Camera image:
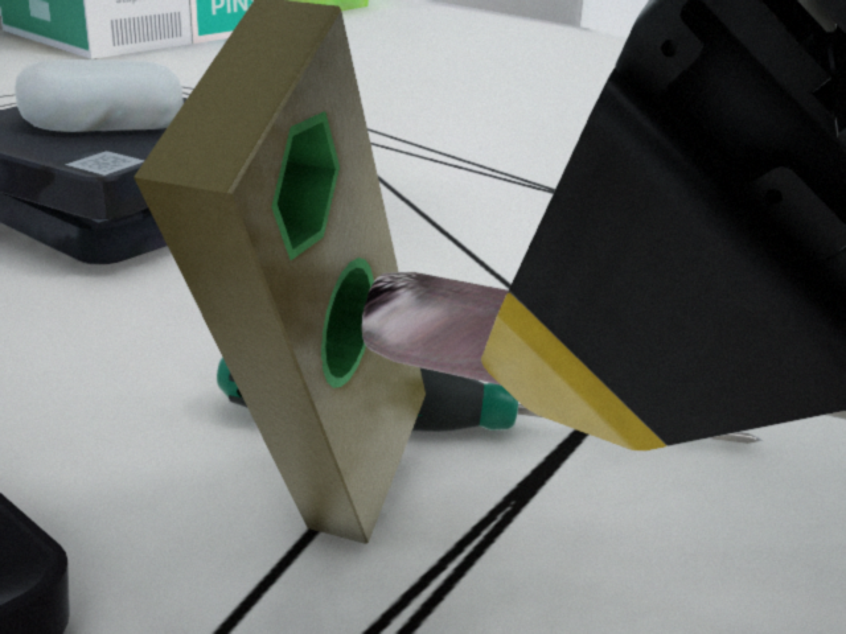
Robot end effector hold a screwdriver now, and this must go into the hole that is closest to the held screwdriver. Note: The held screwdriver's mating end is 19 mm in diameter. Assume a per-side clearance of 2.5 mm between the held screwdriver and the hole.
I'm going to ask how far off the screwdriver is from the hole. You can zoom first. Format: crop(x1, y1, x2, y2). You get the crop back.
crop(310, 140, 570, 400)
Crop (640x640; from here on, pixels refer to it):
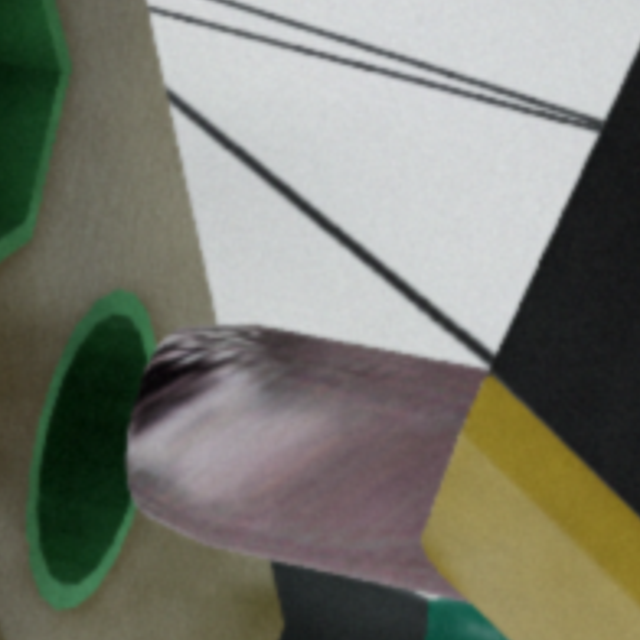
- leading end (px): [146, 417]
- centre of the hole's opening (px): [95, 450]
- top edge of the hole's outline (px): [123, 313]
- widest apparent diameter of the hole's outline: 275 px
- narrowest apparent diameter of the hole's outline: 98 px
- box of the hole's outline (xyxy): [37, 314, 149, 585]
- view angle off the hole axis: 69°
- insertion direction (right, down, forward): [-0.94, -0.19, 0.28]
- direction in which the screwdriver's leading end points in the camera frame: [-0.95, -0.19, 0.25]
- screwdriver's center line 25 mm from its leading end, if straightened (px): [429, 473]
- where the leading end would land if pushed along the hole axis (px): [89, 406]
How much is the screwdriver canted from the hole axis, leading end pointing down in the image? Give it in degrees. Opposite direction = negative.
0
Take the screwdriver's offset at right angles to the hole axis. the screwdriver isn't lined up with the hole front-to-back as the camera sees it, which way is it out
forward, toward the camera
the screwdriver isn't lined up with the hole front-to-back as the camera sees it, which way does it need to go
back, away from the camera
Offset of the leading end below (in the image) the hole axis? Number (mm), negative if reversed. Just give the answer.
-4
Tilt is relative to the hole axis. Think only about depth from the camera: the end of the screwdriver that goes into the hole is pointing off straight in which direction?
Toward the camera
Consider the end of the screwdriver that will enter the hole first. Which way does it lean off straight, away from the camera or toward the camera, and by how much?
Toward the camera, 2°
